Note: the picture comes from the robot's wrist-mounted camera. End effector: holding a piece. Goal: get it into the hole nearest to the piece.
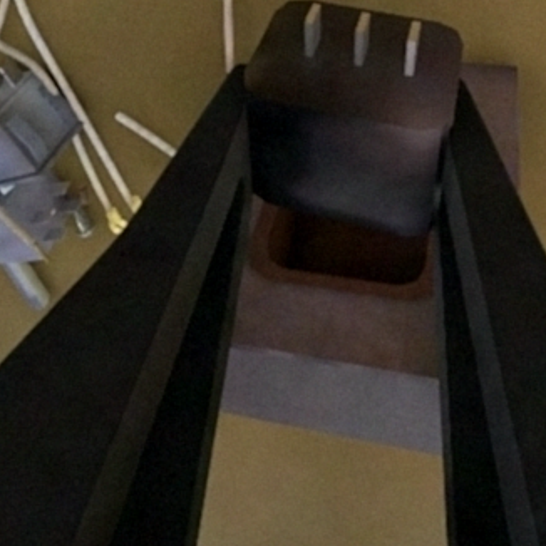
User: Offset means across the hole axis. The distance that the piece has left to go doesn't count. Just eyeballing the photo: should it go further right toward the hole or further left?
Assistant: It should go further left.
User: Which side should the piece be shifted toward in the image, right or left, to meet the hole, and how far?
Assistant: Left, 1.4 mm
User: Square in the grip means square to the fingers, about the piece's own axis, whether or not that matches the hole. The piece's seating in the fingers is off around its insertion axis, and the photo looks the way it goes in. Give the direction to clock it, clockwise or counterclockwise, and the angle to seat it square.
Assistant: counterclockwise, 11°
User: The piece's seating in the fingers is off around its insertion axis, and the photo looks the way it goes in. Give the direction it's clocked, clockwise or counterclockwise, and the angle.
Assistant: clockwise, 11°
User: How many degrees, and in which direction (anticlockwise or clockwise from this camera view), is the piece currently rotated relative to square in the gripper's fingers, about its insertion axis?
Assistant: 11°, clockwise
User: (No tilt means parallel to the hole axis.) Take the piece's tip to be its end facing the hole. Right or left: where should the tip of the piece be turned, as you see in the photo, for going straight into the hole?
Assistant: right
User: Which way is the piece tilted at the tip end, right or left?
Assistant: Left
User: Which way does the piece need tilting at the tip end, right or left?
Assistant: Right
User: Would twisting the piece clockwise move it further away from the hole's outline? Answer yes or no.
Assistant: Yes
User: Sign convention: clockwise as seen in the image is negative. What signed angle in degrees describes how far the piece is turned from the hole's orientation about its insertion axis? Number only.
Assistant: -3
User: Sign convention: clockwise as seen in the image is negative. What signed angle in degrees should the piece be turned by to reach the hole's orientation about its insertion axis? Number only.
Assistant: 3
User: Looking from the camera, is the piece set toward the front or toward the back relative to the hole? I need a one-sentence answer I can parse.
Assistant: It is set toward the front.
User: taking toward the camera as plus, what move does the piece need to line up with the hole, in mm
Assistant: -15.4 mm
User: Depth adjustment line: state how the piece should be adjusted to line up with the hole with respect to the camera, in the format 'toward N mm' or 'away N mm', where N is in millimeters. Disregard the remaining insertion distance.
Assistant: away 15.4 mm
